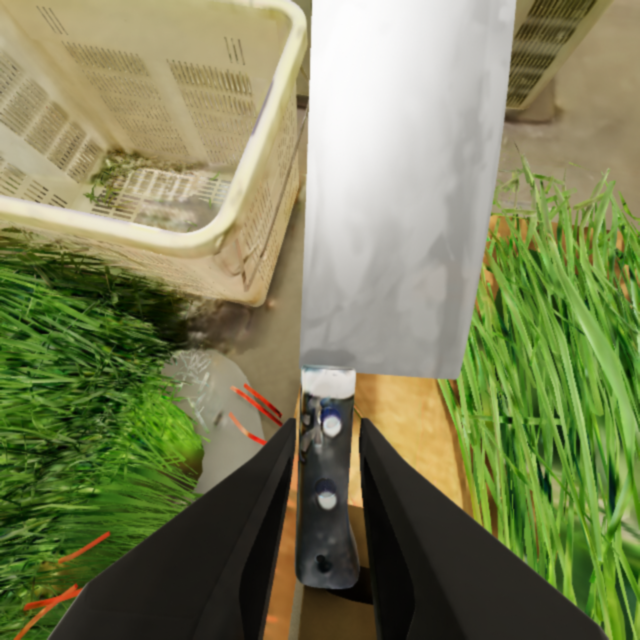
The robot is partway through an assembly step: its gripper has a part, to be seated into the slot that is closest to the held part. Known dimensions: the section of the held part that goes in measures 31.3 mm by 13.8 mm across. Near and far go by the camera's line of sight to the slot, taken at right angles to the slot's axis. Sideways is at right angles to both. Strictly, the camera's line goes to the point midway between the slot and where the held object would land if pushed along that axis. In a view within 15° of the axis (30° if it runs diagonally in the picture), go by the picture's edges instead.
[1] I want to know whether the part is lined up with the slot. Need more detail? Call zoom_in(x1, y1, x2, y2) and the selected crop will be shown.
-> zoom_in(190, 340, 490, 640)
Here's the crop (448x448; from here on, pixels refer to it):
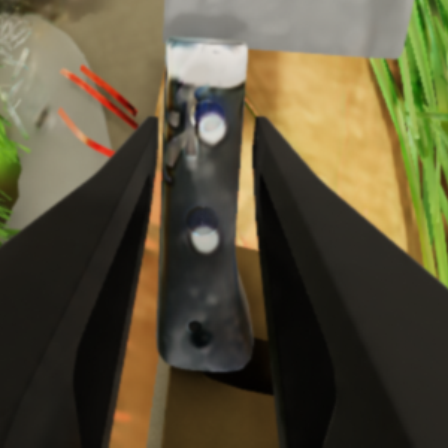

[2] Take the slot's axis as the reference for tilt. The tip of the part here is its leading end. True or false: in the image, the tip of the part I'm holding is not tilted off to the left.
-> True

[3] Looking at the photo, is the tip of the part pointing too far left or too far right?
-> It's pointing too far right.

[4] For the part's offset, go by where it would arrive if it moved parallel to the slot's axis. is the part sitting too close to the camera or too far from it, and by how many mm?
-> too close to the camera, 8 mm
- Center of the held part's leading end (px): (196, 356)
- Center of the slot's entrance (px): (249, 361)
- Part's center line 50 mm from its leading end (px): (219, 213)
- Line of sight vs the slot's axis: 39°
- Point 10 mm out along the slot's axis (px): (255, 336)
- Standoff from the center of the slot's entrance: 1 mm
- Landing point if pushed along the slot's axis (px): (195, 359)
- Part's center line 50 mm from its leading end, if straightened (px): (229, 216)
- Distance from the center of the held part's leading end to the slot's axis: 18 mm
